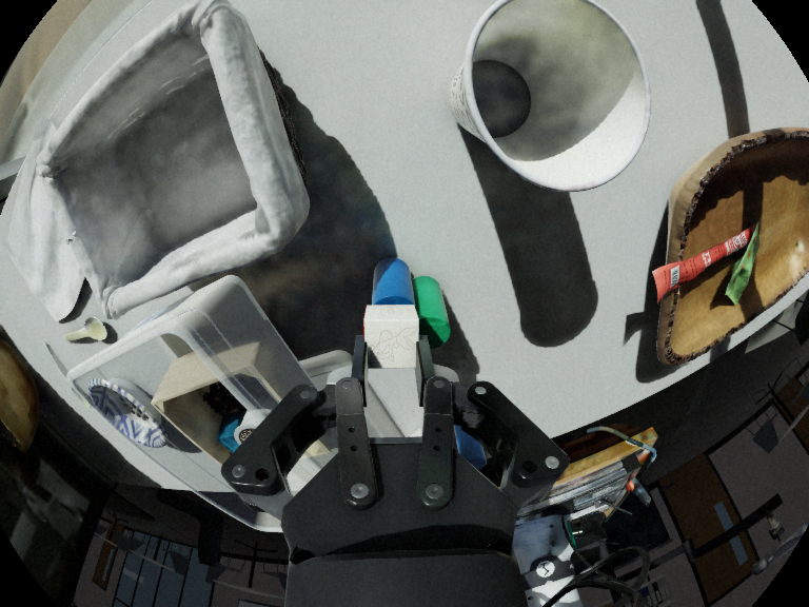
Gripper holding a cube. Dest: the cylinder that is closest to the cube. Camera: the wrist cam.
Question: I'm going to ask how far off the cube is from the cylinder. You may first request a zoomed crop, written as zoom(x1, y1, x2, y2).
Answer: zoom(330, 260, 460, 390)
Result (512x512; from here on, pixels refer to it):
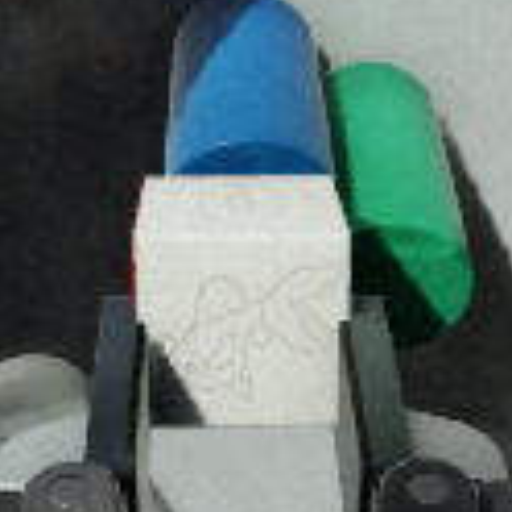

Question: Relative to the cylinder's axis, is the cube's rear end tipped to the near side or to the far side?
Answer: near side

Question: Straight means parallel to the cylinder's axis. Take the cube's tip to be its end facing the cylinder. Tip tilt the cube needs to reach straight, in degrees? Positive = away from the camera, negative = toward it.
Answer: -17°

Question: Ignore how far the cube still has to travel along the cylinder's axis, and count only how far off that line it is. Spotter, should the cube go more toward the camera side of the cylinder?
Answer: Yes

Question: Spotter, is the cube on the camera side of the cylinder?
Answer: No

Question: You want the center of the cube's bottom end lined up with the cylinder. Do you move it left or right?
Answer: right

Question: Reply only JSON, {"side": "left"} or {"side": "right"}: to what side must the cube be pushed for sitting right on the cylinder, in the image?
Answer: {"side": "right"}
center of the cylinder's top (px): (251, 214)
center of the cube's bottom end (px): (239, 262)
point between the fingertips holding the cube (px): (242, 345)
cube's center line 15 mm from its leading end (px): (240, 296)
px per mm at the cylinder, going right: 6.0
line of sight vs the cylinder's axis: 34 degrees
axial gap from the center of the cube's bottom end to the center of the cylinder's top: 8 mm
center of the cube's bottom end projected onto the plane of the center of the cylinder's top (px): (239, 236)
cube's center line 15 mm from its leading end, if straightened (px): (240, 320)
